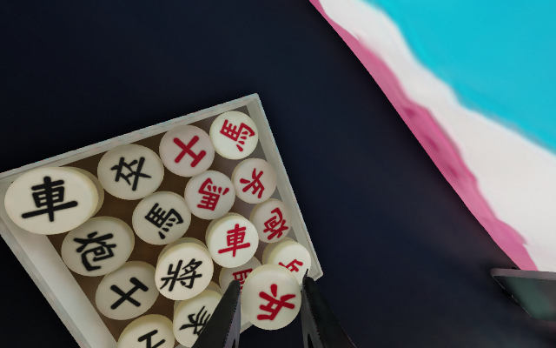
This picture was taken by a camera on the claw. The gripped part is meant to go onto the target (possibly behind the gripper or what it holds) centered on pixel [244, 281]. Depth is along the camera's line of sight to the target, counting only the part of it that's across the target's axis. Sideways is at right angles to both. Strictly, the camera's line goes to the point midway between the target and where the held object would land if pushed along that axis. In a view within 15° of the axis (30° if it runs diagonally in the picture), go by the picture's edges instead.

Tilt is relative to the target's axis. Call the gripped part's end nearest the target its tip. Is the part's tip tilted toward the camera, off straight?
No.
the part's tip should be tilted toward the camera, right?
yes
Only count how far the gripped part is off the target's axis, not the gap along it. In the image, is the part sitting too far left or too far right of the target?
Right
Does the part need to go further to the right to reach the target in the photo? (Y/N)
N
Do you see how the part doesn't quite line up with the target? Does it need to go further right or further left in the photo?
It needs to go further left.
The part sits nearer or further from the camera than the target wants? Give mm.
Nearer, 6.5 mm.
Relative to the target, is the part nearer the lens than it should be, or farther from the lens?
Nearer
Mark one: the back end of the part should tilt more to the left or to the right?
right
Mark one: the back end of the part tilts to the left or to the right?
left
